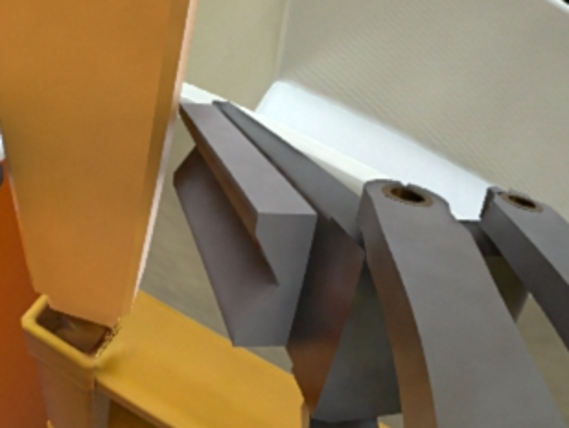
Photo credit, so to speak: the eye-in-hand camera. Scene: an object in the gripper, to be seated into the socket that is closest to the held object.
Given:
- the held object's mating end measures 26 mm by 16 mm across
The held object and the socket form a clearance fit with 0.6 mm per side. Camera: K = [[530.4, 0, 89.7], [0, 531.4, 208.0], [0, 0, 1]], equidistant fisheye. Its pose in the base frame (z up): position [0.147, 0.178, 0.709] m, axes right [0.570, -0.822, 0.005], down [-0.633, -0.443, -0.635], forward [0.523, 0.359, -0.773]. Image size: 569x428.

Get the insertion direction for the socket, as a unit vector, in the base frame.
[0.00, 0.00, -1.00]
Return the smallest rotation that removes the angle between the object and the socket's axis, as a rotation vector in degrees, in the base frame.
[-4, 6, 0]
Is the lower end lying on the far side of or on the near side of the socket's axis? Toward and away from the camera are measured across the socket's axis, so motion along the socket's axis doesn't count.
near side
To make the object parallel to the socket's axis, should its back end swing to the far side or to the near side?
far side
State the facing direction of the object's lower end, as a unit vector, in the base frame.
[0.10, 0.07, -0.99]
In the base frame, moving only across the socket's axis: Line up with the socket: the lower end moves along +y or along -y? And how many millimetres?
8.1 mm +y
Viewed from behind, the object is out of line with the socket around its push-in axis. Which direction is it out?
Counterclockwise
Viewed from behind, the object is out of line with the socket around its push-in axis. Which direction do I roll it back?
Clockwise
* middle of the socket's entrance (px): (71, 323)
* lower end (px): (88, 298)
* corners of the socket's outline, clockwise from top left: (57, 292), (110, 324), (86, 356), (32, 321)
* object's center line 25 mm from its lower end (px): (88, 268)
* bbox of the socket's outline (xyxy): [32, 292, 110, 356]
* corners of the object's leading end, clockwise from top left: (61, 269), (128, 289), (116, 328), (46, 307)
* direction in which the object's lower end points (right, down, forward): [-0.01, 0.53, 0.85]
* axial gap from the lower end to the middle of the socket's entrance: 28.3 mm
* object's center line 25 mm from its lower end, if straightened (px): (88, 259)
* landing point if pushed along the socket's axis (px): (87, 332)
